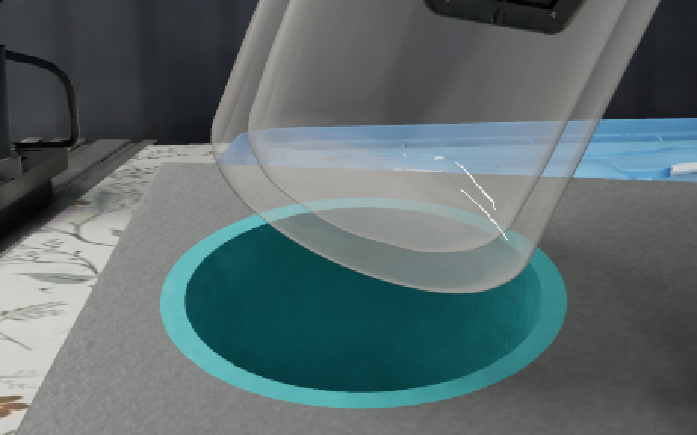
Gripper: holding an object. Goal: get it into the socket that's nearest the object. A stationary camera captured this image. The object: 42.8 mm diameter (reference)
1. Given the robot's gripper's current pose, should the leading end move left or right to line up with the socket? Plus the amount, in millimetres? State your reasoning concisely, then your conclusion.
Leading end at (362, 214), socket at (364, 289)
Gap along the axis ≈ 8.1 mm
Pushed straight in, it lands at (363, 270)
Its miss has a component of 1.4 px left
Scale that way ≈ 7.89 px/mm
Offset = 1.4 / 7.89 = 0.2 mm
So: right, 0.2 mm
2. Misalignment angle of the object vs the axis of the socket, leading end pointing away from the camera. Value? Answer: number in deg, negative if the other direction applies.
-5
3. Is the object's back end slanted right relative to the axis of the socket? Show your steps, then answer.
Leading end at (362, 214)
20 mm back along its center line: (425, 72)
If it were straight, that would be at (361, 64)
The difference has a component of 63.8 px right
At about 8.39 px/mm, that's 63.8 / 8.39 = 7.6 mm
Its back end leans asin(7.6 / 20) = 22° that way, so its leading end points left
So: yes
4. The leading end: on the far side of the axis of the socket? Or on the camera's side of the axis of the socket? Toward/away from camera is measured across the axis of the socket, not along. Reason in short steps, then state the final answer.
Leading end at (362, 214), socket at (364, 289)
Gap along the axis ≈ 8.1 mm
Pushed straight in, it lands at (363, 270)
Its miss has a component of 18.8 px away from the camera
Scale that way ≈ 3.99 px/mm
Offset = 18.8 / 3.99 = 4.7 mm
So: far side
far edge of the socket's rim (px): (364, 207)
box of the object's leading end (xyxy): [211, 136, 508, 303]
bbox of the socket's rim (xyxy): [185, 207, 542, 392]
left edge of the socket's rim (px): (185, 290)
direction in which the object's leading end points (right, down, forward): [-0.39, 0.85, 0.36]
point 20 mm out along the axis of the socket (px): (363, 143)
